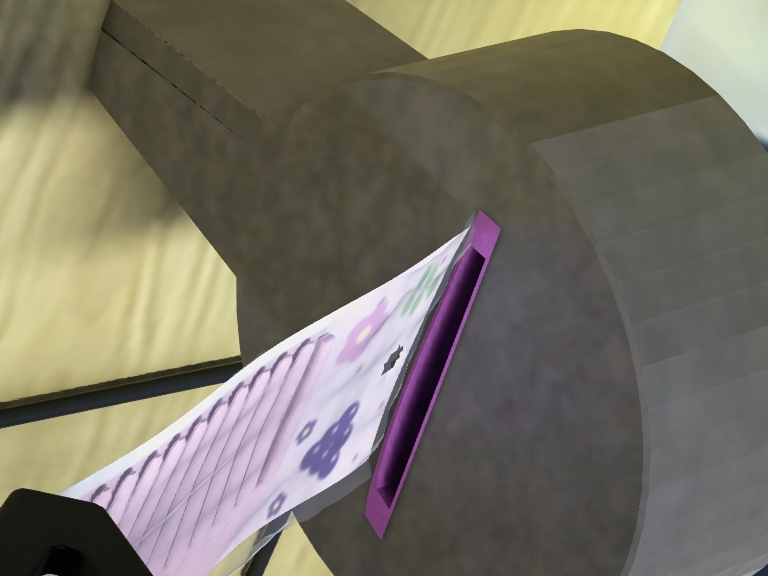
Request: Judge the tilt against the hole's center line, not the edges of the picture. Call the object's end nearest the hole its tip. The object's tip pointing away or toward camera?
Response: away
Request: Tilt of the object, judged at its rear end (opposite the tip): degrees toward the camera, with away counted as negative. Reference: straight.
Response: 16.3°
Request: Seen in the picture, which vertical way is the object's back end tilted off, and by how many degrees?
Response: Down, 11.6°
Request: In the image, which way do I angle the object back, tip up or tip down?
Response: Tip down
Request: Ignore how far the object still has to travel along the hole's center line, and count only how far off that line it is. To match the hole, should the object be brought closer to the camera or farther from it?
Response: Farther
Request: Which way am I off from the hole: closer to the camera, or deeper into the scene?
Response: Closer to the camera.
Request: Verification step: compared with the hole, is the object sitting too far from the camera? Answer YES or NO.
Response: NO
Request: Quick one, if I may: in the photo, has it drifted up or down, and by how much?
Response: Up, 6.4 mm
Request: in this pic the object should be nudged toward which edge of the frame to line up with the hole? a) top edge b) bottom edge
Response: b
